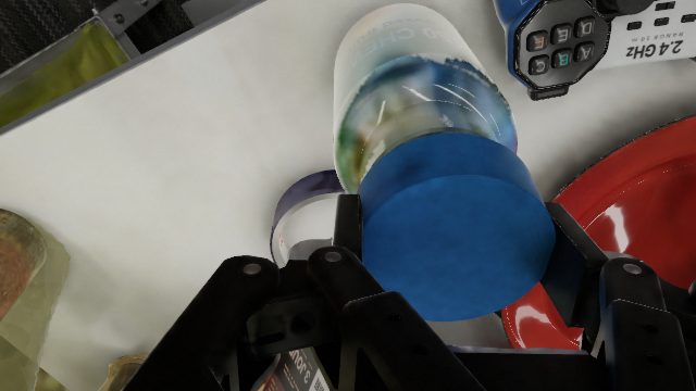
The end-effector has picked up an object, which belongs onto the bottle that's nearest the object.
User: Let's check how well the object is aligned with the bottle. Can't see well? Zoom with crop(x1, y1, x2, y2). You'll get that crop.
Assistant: crop(320, 80, 590, 350)
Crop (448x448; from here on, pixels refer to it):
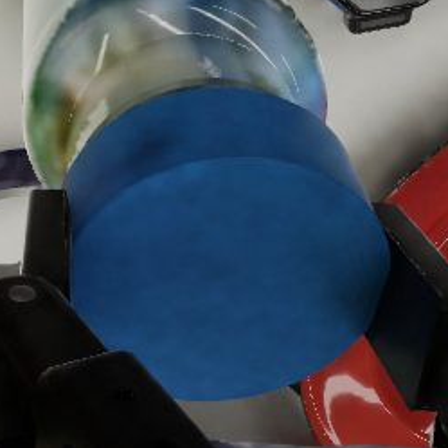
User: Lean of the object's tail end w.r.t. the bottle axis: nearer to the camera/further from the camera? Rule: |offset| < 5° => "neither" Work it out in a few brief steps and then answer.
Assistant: If it were straight, the object would be seen about 37° from end-on
It's seen about 40° from end-on
Its tail end leans 40 - 37 = 3° further from the camera, so its leading end points nearer to the camera
Final answer: neither
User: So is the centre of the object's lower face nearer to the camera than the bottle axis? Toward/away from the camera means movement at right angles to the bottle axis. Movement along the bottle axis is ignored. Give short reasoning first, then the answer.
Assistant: Leading end at (204, 217), bottle at (195, 192)
Gap along the axis ≈ 7.0 mm
Pushed straight on, it lands at (198, 198)
Its miss has a component of 5.7 px further from the camera
Scale that way ≈ 3.97 px/mm
Offset = 5.7 / 3.97 = 1.4 mm
Final answer: no
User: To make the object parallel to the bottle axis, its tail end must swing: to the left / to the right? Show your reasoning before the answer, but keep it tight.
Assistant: Leading end at (204, 217)
20 mm back along its center line: (219, 286)
If it were straight, that would be at (223, 281)
The difference has a component of 5.1 px to the left
At about 5.61 px/mm, that's 5.1 / 5.61 = 0.9 mm
Its tail end leans asin(0.9 / 20) = 3° that way, so its leading end points to the right
Final answer: right
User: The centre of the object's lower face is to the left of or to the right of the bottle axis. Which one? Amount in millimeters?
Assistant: right, 0.2 mm
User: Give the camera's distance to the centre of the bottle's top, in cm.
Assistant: 17.5 cm
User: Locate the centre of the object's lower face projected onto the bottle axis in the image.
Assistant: (201, 212)
